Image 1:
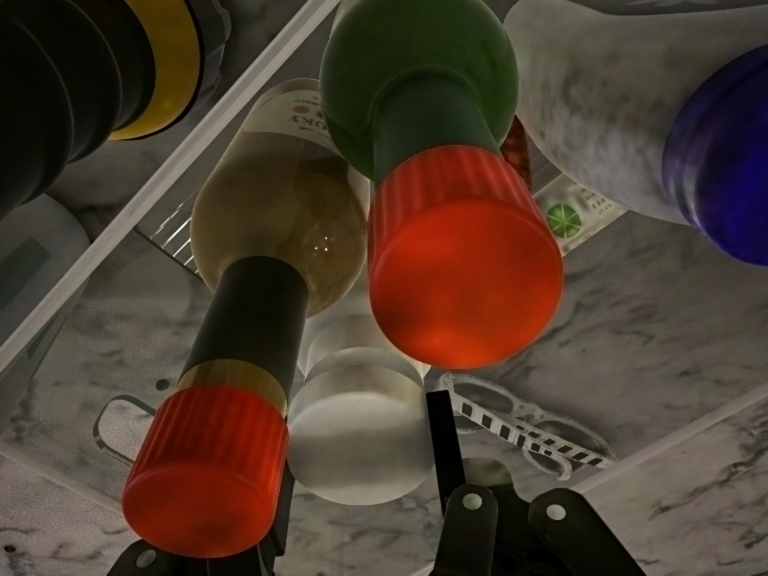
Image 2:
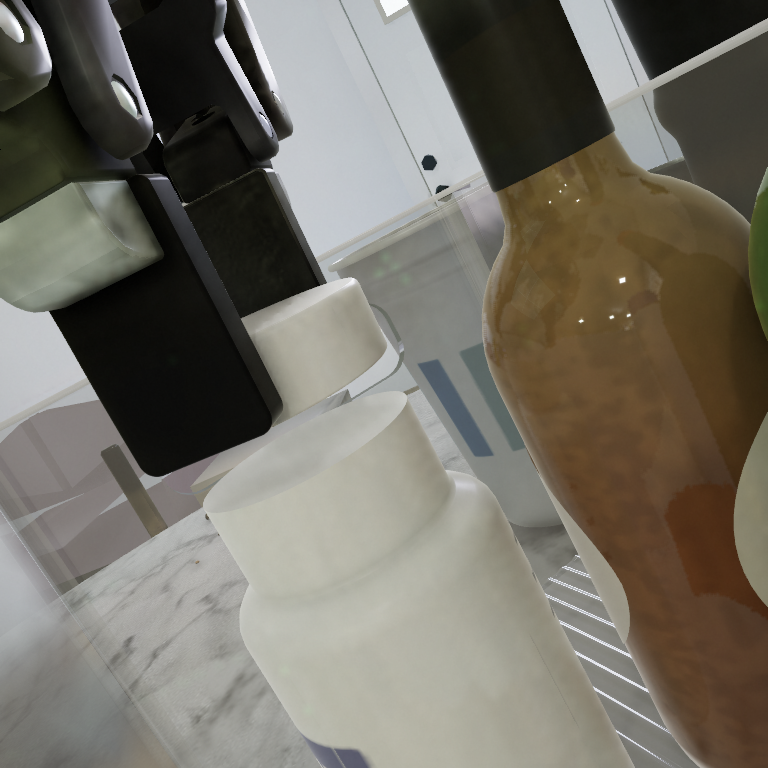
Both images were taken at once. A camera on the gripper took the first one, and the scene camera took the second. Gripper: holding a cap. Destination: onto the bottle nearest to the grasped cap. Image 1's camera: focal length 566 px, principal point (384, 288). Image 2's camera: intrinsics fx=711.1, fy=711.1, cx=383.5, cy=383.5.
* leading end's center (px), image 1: (361, 422)
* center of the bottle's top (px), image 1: (363, 394)
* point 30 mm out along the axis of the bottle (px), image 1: (362, 466)
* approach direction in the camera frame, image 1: [-0.02, -0.54, 0.84]
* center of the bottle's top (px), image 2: (305, 446)
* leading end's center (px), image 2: (268, 399)
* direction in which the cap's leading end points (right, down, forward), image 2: [0.40, 0.89, 0.22]
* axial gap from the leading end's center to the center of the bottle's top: 10.3 mm
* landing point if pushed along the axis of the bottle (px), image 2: (295, 449)
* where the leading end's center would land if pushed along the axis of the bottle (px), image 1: (361, 399)
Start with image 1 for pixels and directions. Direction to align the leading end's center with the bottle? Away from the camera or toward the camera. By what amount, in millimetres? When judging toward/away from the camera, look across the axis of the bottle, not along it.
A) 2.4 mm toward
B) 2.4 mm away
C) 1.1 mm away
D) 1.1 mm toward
A
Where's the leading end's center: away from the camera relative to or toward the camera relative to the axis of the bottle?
away
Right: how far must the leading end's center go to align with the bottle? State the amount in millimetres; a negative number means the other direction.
+0.6
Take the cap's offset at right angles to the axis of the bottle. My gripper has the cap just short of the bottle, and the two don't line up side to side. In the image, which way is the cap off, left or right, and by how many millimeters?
Left, 0.6 mm
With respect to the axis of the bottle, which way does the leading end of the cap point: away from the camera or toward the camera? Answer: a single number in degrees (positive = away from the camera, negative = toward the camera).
+4
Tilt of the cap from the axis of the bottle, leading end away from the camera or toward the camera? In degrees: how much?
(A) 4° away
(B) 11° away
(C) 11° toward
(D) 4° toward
A
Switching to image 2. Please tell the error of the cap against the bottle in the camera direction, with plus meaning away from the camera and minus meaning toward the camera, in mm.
+1.8 mm
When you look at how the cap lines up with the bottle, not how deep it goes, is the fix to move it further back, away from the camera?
No
